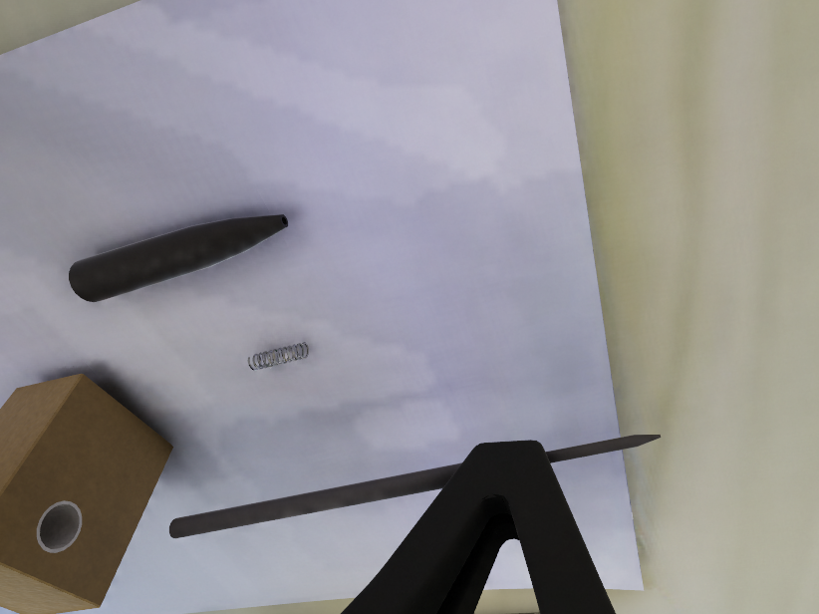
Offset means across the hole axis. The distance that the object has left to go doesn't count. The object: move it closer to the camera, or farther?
Closer
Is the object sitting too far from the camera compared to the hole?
Yes
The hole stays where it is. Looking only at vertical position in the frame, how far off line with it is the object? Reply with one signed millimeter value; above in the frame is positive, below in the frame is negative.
-4.7 mm
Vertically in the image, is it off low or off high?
Low
